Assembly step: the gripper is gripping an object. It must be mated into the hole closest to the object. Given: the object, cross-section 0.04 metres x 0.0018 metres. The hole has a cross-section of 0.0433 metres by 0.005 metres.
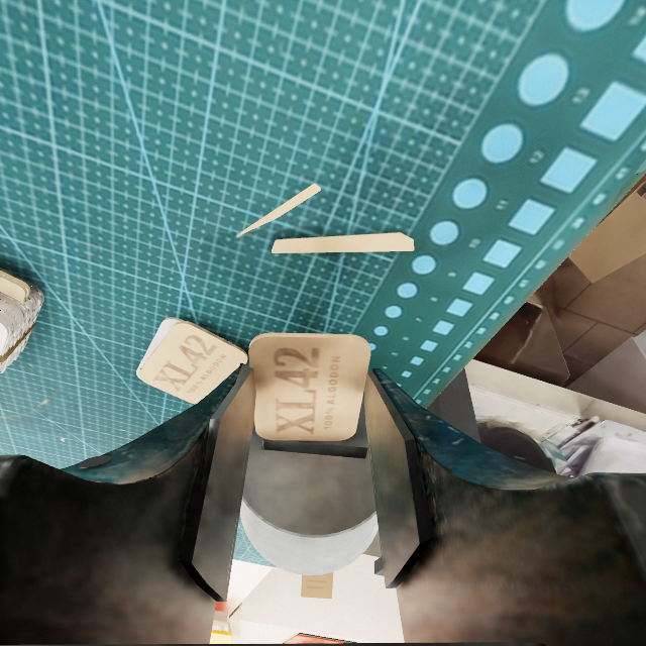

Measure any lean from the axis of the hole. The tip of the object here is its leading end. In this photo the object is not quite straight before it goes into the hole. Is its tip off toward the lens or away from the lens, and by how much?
Toward the lens, 2°

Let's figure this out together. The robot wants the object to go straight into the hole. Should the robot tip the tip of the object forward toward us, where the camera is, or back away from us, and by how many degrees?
Back away from us, 2 degrees.

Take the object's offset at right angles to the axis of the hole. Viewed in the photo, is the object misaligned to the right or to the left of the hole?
Left

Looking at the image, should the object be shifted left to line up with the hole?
No

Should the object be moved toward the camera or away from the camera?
toward the camera

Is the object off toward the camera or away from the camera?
away from the camera

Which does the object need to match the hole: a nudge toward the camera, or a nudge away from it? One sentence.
It needs a nudge toward the camera.

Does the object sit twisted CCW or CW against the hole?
It sits twisted 5° CCW.

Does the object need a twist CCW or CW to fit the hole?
It needs a 5° twist CW.
